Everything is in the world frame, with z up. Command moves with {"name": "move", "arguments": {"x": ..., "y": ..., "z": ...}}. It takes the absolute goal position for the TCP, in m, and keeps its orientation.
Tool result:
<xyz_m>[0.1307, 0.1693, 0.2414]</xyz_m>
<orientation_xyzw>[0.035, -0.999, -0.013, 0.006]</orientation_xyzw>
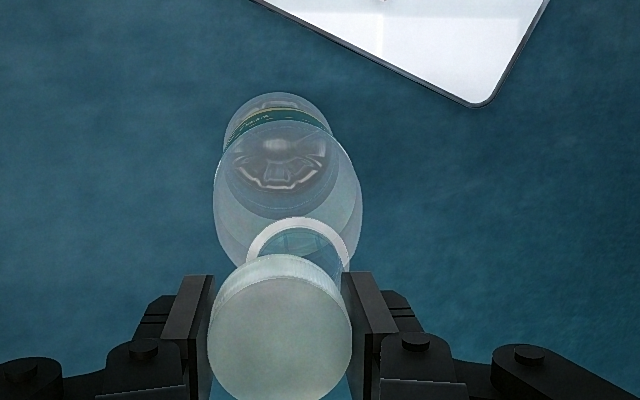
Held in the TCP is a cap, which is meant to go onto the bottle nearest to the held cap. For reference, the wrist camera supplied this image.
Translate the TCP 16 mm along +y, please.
{"name": "move", "arguments": {"x": 0.1307, "y": 0.1853, "z": 0.2414}}
